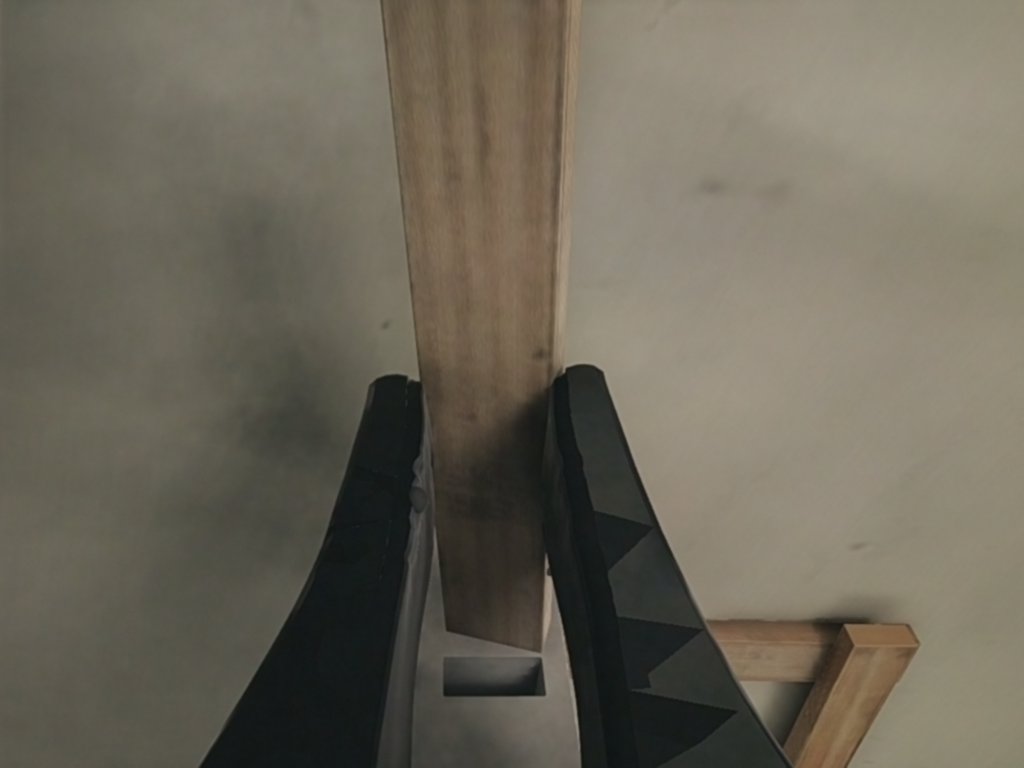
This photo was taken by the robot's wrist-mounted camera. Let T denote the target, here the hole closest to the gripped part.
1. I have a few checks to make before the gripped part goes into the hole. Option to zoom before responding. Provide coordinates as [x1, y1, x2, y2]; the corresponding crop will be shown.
[200, 218, 750, 768]
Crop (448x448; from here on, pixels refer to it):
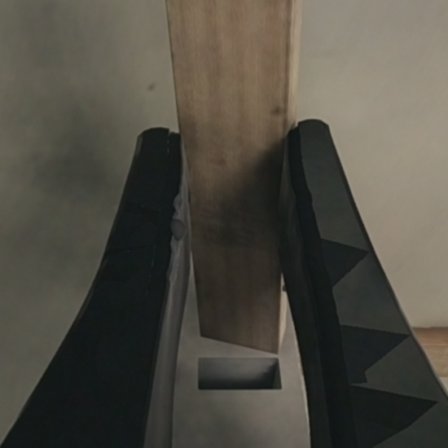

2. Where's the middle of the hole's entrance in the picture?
[239, 373]

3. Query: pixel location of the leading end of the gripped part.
[243, 332]

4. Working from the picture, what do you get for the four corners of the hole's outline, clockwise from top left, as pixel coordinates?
[198, 357], [278, 357], [282, 389], [198, 389]

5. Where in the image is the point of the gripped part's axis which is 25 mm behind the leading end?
[241, 261]

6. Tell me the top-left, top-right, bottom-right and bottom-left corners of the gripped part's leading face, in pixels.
[209, 310], [285, 326], [278, 355], [199, 337]

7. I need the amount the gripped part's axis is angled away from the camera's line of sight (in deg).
32

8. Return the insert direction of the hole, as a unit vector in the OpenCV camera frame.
[-0.10, 0.83, 0.55]

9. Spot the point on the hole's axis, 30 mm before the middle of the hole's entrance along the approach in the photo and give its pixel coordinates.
[252, 282]

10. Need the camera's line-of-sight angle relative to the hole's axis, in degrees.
37

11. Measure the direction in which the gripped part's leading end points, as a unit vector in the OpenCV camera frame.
[0.00, 0.75, 0.66]

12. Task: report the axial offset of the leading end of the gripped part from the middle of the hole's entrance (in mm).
14.3

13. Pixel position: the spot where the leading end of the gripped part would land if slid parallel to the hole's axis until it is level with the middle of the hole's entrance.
[237, 373]

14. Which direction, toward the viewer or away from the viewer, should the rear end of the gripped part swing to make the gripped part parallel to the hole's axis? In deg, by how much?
8 degrees away

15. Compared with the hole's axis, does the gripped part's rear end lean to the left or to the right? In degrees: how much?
5 degrees left

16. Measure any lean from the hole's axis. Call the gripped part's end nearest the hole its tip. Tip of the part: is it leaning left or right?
Right.

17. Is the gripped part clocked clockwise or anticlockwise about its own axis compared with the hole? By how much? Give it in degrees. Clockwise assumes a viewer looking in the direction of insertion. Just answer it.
18 degrees clockwise

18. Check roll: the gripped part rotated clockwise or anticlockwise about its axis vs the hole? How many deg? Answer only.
18 degrees clockwise

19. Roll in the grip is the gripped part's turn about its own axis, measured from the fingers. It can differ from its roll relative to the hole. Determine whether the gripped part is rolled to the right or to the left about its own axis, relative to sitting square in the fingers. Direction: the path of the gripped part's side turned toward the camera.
Left

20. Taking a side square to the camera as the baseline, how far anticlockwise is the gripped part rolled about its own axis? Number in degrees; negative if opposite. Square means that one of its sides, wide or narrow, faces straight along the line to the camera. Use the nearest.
-16

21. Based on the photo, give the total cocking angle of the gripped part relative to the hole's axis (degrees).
10
